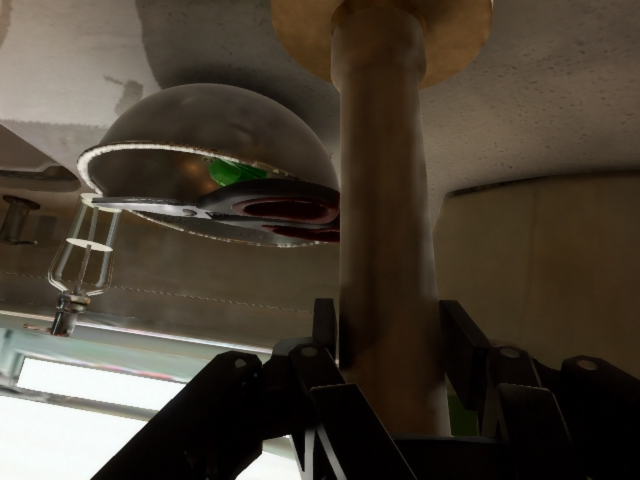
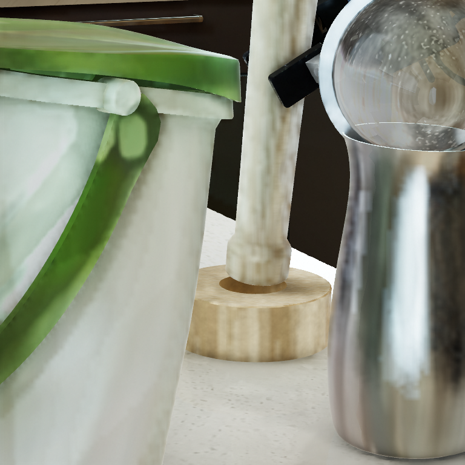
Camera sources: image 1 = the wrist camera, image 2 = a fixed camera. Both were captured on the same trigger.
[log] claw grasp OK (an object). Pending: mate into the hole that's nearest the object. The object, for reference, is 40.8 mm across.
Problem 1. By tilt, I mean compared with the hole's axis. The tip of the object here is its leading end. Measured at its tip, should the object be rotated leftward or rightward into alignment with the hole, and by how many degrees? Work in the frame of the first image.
Rightward, 8.3°

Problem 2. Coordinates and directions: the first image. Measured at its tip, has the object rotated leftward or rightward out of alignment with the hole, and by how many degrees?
Leftward, 8.3°

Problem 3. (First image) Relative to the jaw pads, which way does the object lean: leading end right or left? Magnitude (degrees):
left, 0.3 degrees

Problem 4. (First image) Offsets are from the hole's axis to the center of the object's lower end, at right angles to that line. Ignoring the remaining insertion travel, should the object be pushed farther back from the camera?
Yes.

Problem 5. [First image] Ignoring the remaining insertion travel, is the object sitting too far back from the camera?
No.

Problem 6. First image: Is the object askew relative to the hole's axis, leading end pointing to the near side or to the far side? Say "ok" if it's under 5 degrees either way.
ok
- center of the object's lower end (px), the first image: (376, 39)
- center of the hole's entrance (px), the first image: (377, 30)
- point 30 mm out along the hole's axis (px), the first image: (369, 87)
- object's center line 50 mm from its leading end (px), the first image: (381, 139)
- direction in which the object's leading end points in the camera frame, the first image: [0.00, -0.95, 0.30]
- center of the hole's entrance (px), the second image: (252, 284)
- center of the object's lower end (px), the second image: (256, 273)
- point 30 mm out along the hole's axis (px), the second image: (254, 237)
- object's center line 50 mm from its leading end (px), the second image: (264, 198)
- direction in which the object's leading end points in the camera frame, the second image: [-0.09, 0.93, 0.37]
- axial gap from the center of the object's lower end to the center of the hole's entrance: 7 mm
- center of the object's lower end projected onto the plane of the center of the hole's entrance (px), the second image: (256, 284)
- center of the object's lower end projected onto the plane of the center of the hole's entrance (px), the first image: (378, 26)
